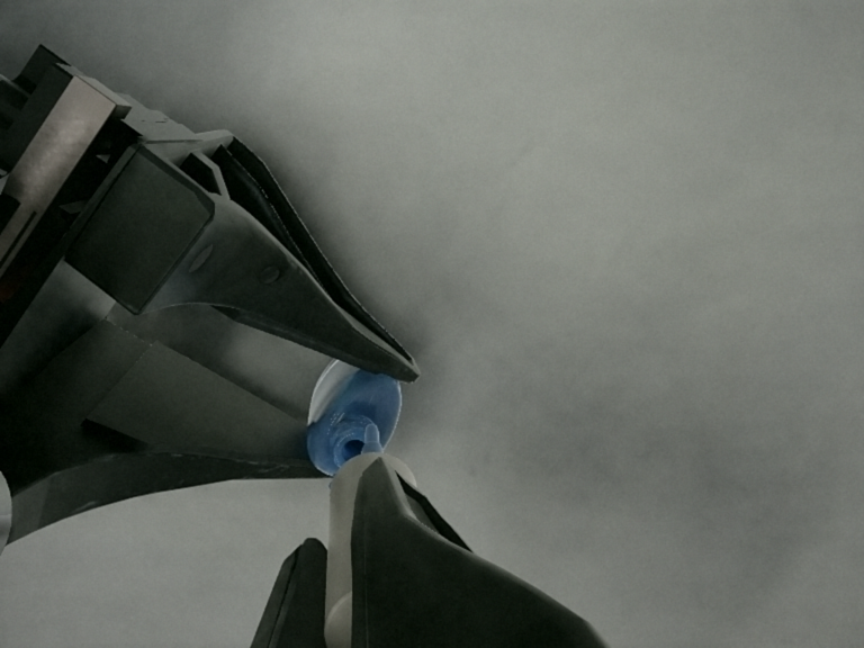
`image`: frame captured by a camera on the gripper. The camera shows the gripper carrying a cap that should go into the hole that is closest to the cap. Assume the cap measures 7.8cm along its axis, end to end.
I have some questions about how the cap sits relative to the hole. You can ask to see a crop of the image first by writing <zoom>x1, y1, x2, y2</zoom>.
<zoom>260, 300, 440, 480</zoom>
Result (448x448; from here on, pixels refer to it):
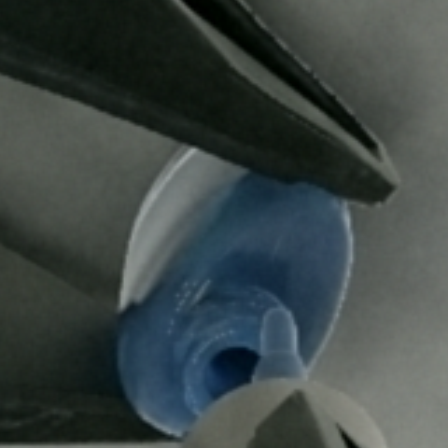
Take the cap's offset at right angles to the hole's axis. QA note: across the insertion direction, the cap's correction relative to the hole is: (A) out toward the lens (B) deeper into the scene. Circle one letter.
B
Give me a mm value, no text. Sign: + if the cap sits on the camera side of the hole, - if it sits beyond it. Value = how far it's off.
9
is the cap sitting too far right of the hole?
yes
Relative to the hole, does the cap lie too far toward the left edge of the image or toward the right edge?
It lies too far toward the right edge.
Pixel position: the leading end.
(278,315)
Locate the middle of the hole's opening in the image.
(237,377)
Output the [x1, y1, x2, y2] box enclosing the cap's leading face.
[263, 301, 292, 329]
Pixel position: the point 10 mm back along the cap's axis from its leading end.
(279,356)
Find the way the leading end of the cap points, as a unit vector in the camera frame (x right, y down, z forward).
[-0.09, -0.23, 0.97]
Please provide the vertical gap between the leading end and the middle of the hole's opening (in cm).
0.7 cm
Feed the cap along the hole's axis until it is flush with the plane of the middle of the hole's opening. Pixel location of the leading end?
(276,289)
